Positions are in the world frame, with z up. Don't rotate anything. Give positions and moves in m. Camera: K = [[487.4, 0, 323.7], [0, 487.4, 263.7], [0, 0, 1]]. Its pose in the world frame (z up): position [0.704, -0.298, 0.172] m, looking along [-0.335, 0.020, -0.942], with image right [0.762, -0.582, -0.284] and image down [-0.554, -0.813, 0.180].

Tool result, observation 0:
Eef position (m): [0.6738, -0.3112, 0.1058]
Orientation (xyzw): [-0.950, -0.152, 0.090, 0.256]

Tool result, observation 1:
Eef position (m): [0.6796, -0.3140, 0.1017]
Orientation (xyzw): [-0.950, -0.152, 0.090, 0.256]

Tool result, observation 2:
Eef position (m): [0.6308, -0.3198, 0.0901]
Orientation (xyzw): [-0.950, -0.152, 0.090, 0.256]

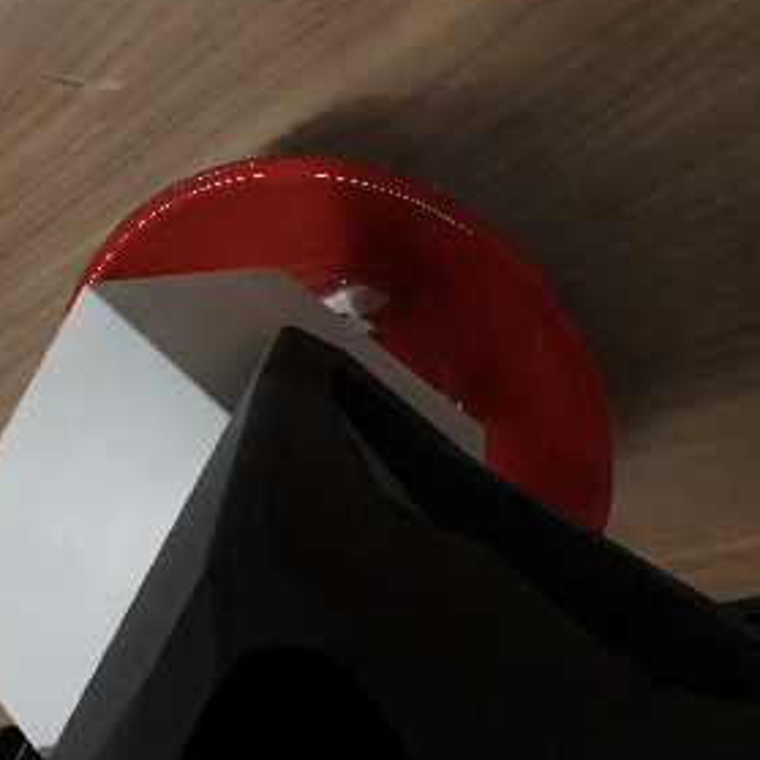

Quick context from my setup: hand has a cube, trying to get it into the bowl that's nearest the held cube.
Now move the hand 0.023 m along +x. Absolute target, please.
[0.6538, -0.3198, 0.0901]
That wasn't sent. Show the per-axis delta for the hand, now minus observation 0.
[-0.0430, -0.0086, -0.0157]
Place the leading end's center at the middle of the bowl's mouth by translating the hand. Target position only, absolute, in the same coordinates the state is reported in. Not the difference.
[0.6201, -0.3240, 0.0832]
